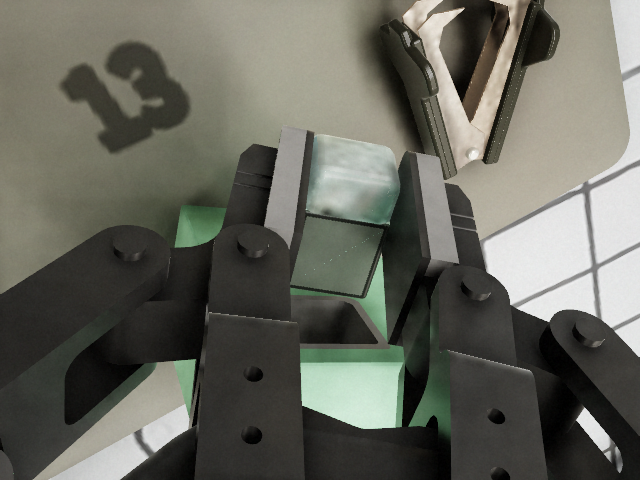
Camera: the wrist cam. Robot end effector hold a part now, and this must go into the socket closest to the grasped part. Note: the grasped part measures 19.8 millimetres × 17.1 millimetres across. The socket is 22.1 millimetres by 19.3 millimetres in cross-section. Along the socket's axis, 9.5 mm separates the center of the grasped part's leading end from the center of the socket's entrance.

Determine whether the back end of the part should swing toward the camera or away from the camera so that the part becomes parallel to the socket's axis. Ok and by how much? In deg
Away, 13 degrees
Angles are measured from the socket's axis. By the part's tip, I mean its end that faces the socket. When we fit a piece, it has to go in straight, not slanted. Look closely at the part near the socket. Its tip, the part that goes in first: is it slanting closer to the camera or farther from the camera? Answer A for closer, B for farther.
B
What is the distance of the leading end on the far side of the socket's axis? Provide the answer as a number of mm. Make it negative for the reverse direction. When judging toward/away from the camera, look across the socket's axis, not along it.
6.1
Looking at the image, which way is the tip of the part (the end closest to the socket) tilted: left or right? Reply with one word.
left
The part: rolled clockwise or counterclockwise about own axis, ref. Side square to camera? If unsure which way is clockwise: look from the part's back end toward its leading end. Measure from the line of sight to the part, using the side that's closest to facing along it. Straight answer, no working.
Counterclockwise
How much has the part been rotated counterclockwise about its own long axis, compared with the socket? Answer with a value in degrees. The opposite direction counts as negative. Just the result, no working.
-15
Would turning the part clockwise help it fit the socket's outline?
No.
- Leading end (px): [322, 271]
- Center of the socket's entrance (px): [321, 320]
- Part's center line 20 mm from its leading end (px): [343, 202]
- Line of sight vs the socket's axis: 61 degrees
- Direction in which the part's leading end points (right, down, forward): [-0.22, 0.78, 0.59]
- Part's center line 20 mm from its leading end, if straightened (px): [342, 193]
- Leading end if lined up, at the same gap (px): [330, 285]
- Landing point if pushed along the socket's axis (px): [313, 305]
